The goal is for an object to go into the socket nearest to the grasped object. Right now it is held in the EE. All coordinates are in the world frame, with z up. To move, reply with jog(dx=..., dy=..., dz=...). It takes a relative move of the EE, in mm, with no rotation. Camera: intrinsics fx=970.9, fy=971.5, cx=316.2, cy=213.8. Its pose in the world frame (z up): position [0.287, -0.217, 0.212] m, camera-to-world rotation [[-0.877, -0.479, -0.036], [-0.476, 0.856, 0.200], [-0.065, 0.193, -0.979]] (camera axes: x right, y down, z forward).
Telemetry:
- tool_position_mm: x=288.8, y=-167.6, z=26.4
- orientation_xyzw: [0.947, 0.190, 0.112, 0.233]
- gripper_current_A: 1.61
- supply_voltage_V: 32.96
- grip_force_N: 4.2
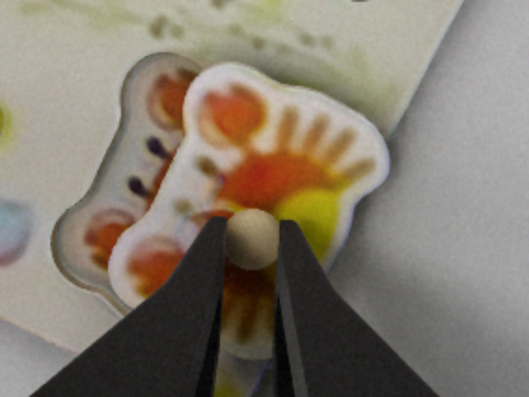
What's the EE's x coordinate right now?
288.8

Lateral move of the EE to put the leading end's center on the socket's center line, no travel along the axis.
jog(dx=14.5, dy=7.1, dz=0.0)
